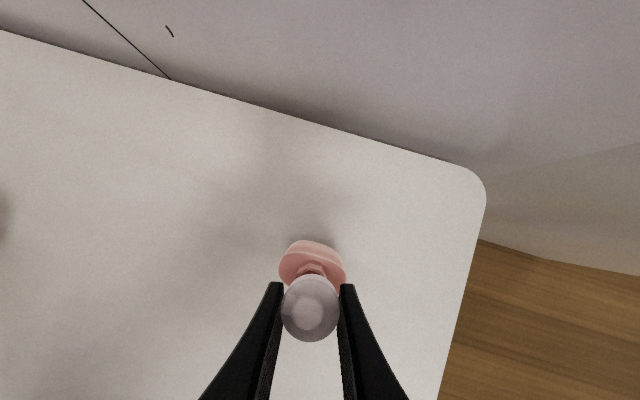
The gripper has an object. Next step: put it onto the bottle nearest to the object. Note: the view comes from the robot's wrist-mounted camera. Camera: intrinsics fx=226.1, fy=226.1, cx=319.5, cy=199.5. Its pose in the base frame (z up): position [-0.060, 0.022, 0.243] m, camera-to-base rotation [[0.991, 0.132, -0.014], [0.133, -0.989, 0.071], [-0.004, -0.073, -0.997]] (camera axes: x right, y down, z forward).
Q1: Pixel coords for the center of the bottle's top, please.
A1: (310, 284)
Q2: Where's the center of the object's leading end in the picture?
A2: (311, 300)
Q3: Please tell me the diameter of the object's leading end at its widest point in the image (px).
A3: 55 px
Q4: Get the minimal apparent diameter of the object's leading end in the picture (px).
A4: 52 px
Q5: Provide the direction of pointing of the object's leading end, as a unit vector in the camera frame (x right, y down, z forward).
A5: [0.01, 0.14, 0.99]
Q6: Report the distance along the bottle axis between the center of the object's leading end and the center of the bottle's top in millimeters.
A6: 23.1 mm
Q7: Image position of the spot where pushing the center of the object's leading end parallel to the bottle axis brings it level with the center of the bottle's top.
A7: (313, 285)
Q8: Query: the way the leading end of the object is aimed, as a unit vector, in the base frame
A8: [0.01, -0.07, -1.00]
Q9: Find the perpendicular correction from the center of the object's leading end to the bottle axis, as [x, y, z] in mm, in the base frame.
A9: [-1.7, 0.3, 0.0]
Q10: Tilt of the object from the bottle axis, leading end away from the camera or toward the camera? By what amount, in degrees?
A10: Away, 4 deg
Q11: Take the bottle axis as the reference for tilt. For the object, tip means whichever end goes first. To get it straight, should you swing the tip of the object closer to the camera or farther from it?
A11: closer
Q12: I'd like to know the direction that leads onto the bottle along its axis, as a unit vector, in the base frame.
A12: [0.00, 0.00, -1.00]
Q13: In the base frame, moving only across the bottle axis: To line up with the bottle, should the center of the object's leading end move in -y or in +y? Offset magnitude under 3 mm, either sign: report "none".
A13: none
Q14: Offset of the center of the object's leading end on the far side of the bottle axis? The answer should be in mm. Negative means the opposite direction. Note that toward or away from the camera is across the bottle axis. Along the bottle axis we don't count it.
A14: +0.3
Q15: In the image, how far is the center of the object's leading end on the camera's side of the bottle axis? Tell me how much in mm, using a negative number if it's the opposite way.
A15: -0.3
